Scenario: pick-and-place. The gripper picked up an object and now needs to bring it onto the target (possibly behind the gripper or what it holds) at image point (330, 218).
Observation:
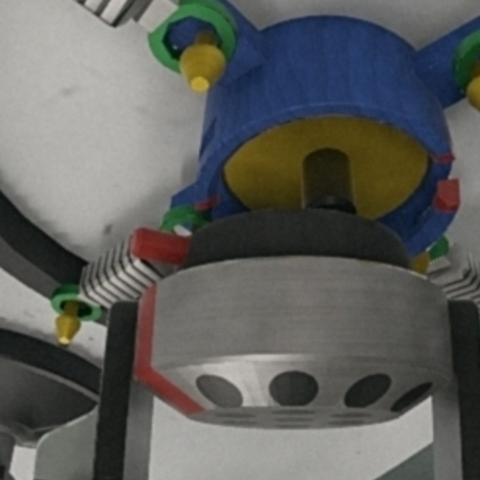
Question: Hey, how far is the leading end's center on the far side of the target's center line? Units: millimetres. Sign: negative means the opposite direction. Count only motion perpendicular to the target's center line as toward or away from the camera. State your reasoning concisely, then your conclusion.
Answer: Leading end at (293,254), target at (330,218)
Gap along the axis ≈ 8.4 mm
Pushed straight on, it lands at (292,223)
Its miss has a component of 3.9 px away from the camera
Scale that way ≈ 2.87 px/mm
Offset = 3.9 / 2.87 = 1.4 mm
Answer: 1.4

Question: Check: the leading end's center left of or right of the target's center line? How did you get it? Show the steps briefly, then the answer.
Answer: Leading end at (293,254), target at (330,218)
Gap along the axis ≈ 8.4 mm
Pushed straight on, it lands at (292,223)
Its miss has a component of 37.7 px left
Scale that way ≈ 4.53 px/mm
Offset = 37.7 / 4.53 = 8.3 mm
Answer: Left

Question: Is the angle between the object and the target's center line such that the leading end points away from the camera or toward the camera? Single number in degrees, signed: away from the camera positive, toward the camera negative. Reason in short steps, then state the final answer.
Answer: If it were straight, the object would be seen about 54° from end-on
It's seen about 69° from end-on
Its back end leans 69 - 54 = 15° away from the camera, so its leading end points toward the camera
Answer: -15
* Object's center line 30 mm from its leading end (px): (293,394)
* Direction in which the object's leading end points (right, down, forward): [0.02, -0.90, 0.44]
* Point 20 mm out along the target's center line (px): (335,295)
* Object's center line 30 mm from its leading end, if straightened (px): (294,383)
